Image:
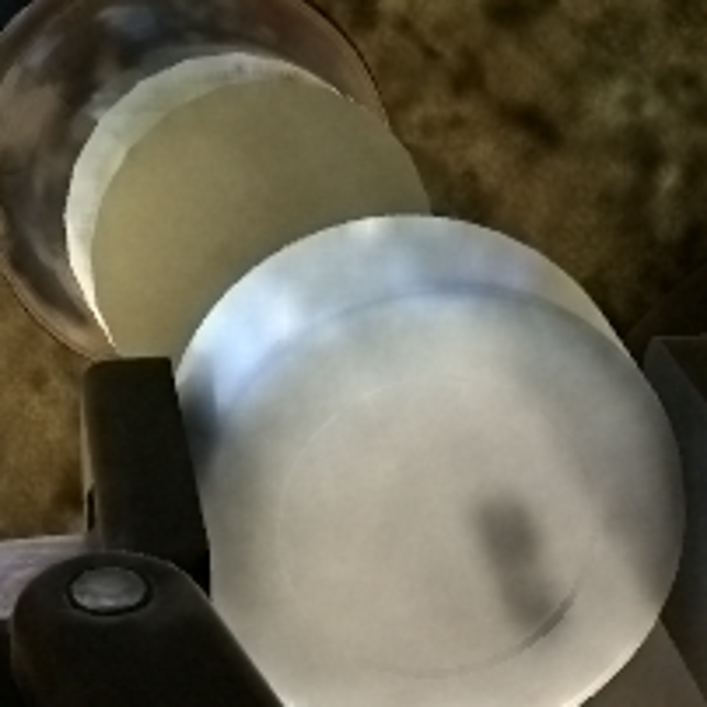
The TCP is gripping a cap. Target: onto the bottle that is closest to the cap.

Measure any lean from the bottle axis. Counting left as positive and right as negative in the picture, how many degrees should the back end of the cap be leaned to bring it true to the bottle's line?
-9°

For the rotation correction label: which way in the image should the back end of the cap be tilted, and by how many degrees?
Right, 9°

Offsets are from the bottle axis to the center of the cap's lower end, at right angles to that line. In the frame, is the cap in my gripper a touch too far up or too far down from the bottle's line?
down

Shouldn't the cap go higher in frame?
Yes

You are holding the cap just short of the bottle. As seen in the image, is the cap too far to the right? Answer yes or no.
Yes

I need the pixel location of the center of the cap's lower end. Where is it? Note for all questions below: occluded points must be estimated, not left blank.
(399,445)

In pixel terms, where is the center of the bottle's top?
(262,253)

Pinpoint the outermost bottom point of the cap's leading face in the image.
(391,664)

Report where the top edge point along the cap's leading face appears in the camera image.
(407,213)

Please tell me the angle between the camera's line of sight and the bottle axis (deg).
20

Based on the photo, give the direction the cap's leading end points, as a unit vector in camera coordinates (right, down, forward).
[-0.02, -0.24, 0.97]

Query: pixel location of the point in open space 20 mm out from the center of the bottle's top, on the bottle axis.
(316,308)

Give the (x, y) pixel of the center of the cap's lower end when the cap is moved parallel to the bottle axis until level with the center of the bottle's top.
(299,335)
